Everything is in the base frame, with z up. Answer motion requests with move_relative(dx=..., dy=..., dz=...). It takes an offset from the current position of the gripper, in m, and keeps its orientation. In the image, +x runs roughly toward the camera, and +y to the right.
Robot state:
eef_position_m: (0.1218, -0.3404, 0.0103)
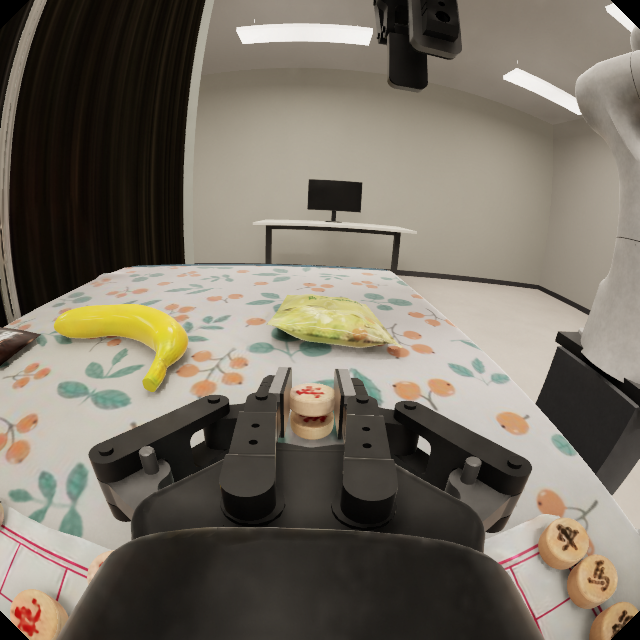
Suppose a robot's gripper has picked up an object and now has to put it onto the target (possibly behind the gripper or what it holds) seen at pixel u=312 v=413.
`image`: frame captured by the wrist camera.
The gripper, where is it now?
(0.1218, -0.3404, 0.0103)
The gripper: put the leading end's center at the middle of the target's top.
move_relative(dx=-0.0050, dy=0.0007, dz=-0.0088)
